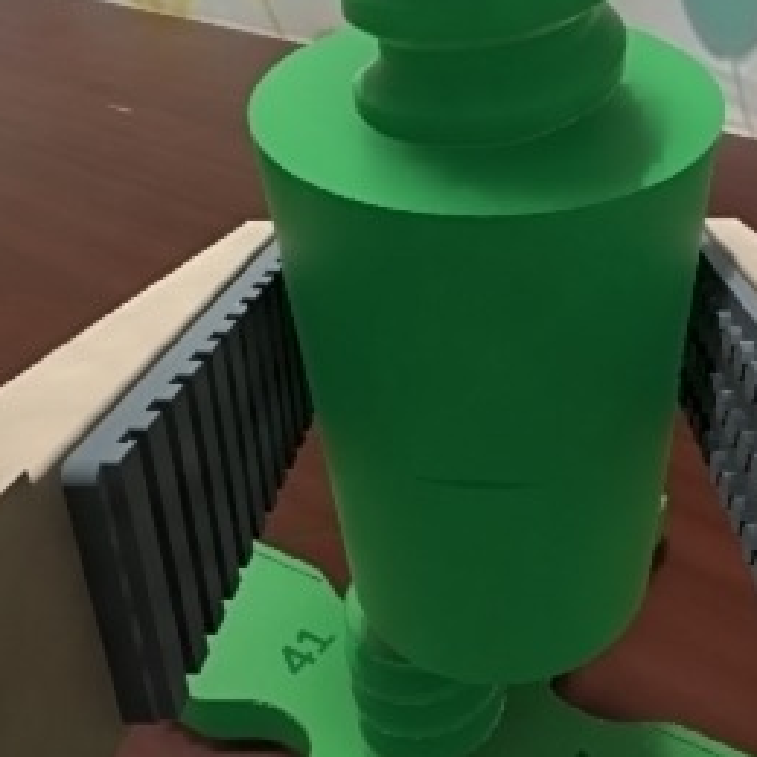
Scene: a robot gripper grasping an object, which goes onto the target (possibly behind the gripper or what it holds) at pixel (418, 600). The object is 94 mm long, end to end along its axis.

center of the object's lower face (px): [501, 550]
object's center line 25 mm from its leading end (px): [498, 424]
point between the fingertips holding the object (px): [495, 309]
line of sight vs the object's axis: 37°
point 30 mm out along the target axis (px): [401, 438]
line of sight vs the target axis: 41°
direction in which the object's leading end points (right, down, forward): [-0.01, 0.72, 0.69]
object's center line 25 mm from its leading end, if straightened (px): [499, 410]
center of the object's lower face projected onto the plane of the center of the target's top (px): [502, 583]

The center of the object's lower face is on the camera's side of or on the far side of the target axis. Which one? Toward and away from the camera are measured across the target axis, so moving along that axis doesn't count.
far side

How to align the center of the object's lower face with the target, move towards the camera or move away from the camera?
towards

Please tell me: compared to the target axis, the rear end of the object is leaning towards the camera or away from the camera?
towards

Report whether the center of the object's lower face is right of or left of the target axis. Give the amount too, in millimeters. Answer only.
12.2 mm right

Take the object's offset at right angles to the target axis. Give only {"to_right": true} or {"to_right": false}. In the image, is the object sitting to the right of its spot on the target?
{"to_right": true}
